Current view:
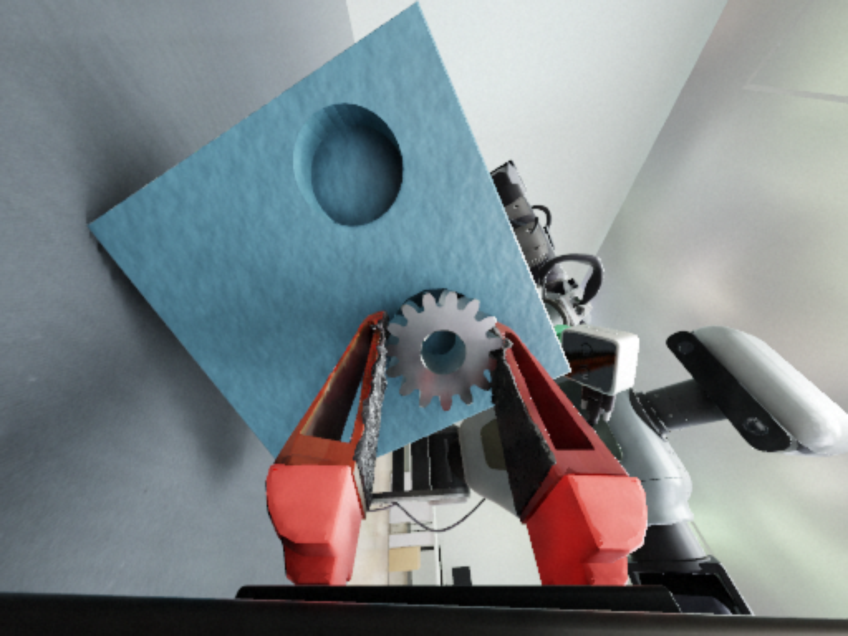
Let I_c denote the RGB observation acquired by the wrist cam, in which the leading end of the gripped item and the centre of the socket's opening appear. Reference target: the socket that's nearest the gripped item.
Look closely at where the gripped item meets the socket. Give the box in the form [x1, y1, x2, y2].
[360, 250, 540, 430]
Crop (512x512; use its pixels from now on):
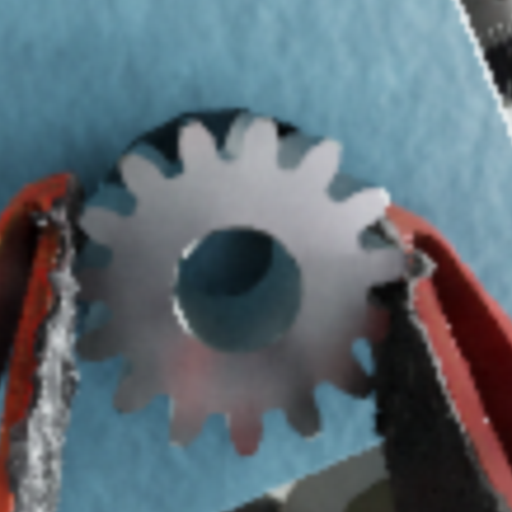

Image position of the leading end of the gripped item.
[224, 249]

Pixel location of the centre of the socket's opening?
[222, 241]

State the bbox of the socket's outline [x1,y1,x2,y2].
[90, 108, 355, 360]

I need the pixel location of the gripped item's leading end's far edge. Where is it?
[246, 378]

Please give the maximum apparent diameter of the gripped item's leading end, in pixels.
270 px

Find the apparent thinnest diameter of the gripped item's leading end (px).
263 px

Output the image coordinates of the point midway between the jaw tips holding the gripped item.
[222, 221]

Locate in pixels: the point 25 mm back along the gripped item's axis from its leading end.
[237, 290]

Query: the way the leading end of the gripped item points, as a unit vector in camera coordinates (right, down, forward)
[-0.01, -0.11, 0.99]

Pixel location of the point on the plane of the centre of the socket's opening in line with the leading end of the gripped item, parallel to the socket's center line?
[223, 242]

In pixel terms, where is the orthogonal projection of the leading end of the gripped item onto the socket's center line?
[223, 248]

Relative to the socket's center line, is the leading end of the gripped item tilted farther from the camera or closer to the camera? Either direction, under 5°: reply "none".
Farther

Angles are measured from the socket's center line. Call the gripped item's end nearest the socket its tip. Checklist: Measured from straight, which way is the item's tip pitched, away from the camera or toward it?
The tip is pitched 7.2° away from the camera.
